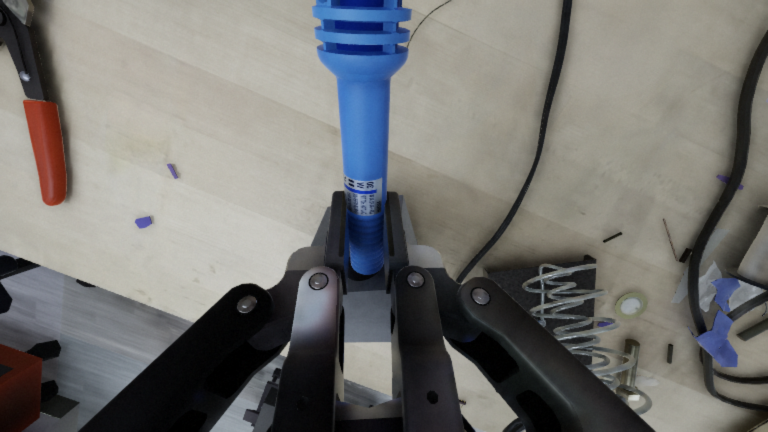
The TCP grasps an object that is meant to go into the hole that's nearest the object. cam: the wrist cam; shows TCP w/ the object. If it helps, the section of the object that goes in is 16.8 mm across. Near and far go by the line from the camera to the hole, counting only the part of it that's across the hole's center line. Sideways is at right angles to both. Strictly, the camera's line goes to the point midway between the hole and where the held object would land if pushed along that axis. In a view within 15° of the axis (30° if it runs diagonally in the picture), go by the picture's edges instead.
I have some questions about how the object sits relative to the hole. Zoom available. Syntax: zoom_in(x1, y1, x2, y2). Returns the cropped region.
zoom_in(250, 130, 420, 300)
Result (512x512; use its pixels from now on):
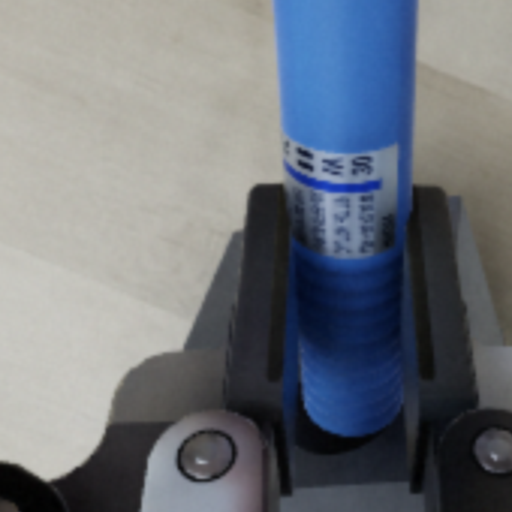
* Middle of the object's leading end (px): (353, 397)
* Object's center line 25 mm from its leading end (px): (351, 286)
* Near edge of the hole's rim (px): (364, 445)
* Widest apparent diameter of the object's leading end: 99 px
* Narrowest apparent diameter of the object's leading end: 77 px
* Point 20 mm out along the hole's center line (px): (302, 321)
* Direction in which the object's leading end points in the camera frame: [-0.03, 0.77, 0.64]
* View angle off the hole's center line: 45°
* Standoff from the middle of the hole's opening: 3.1 mm
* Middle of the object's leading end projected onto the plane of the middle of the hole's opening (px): (359, 408)
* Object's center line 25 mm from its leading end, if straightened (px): (301, 289)
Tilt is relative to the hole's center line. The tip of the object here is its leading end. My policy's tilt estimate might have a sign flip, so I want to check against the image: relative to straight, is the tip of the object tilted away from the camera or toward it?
The tip is tilted away from the camera.
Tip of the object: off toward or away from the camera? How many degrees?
Away, 7°
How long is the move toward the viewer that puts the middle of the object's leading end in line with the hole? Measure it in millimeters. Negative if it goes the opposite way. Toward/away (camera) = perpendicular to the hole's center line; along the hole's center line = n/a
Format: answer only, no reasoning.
-3.2
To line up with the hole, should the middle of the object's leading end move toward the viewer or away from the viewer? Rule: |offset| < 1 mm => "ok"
Away
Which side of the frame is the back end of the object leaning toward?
Right
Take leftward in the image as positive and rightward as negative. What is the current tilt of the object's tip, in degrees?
16°
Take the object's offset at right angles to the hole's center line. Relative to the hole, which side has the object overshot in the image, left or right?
Right
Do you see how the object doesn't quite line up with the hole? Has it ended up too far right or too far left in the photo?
It's ended up too far right.
